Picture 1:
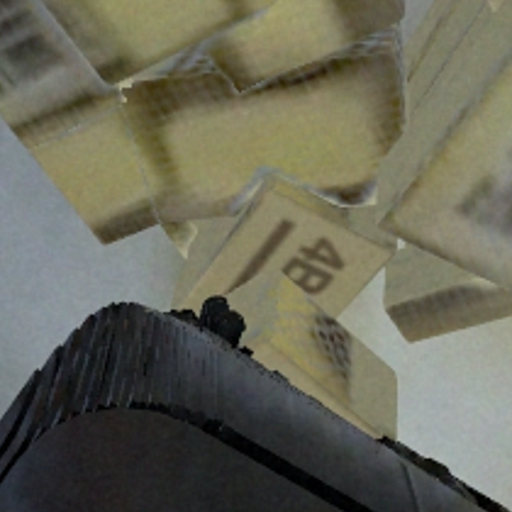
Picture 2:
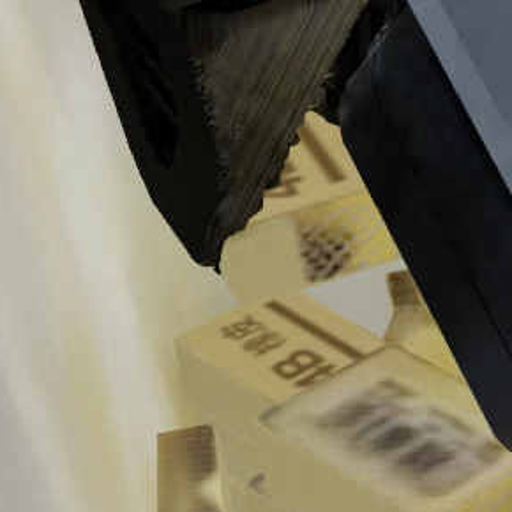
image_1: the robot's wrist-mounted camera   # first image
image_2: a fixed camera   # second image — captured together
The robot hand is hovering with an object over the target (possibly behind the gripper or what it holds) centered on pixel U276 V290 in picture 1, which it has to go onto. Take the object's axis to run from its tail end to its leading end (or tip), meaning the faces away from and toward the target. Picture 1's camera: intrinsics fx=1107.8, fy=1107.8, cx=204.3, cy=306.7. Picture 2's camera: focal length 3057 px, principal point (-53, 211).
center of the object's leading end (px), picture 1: (232, 378)
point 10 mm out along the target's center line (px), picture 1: (268, 348)
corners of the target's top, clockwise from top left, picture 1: (267, 185), (402, 252), (284, 379), (163, 324)
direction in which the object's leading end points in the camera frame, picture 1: [0.13, -0.70, 0.71]
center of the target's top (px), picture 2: (289, 346)
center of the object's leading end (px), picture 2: (284, 225)
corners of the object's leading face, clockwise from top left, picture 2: (168, 193), (324, 145), (408, 260), (240, 313)
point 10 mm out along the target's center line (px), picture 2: (275, 278)
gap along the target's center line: 15.5 mm
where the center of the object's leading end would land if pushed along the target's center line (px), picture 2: (305, 331)
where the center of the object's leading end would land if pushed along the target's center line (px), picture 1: (247, 285)
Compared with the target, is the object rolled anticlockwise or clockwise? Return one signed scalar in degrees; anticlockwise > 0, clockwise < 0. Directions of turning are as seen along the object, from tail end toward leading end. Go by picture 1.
-18
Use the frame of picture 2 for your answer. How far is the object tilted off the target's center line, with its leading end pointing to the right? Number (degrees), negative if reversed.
0
